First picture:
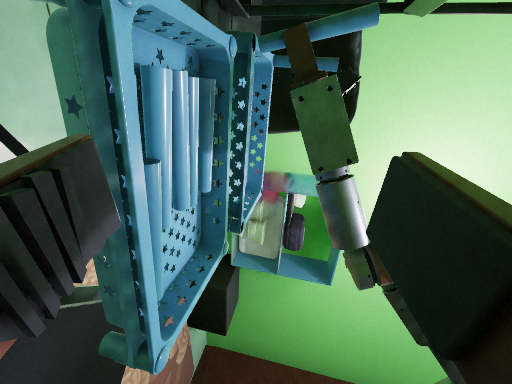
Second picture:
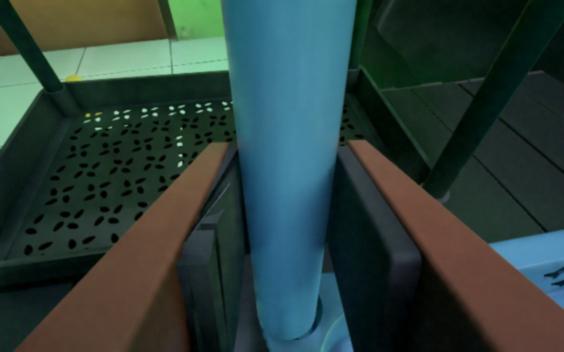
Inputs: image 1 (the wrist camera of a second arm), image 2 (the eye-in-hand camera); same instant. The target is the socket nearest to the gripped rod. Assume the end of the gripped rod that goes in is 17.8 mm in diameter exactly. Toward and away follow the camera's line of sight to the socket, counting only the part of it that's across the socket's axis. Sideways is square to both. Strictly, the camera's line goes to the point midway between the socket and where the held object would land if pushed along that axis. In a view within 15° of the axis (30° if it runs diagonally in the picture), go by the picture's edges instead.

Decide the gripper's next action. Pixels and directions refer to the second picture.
Tilt the gripped rod's tail end 3 degrees to the right and 16 degrees toward the viewer, pivoting on its leading end. Shift the gripped rod 1.9 mm to the right and 4.1 mm away from the viewer. Then push it straight in.
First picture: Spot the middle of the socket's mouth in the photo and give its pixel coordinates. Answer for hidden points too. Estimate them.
(254, 42)
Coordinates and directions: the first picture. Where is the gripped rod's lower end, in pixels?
(259, 45)
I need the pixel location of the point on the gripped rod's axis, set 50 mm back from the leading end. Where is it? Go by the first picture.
(301, 34)
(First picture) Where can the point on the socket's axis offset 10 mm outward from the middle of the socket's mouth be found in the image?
(262, 43)
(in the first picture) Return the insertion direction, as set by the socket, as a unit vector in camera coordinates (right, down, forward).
[-0.98, -0.15, 0.17]
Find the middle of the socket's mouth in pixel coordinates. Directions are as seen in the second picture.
(292, 306)
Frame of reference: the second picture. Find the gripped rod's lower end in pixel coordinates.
(286, 312)
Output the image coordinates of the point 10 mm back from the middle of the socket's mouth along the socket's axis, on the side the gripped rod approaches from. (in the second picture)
(294, 296)
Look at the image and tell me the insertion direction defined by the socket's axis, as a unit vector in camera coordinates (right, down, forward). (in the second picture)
[-0.01, 0.66, 0.75]
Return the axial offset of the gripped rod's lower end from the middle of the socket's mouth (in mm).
7.0 mm
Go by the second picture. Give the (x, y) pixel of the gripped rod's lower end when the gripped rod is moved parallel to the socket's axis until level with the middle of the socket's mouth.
(286, 319)
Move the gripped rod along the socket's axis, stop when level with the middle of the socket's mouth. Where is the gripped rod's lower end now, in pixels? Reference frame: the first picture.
(253, 45)
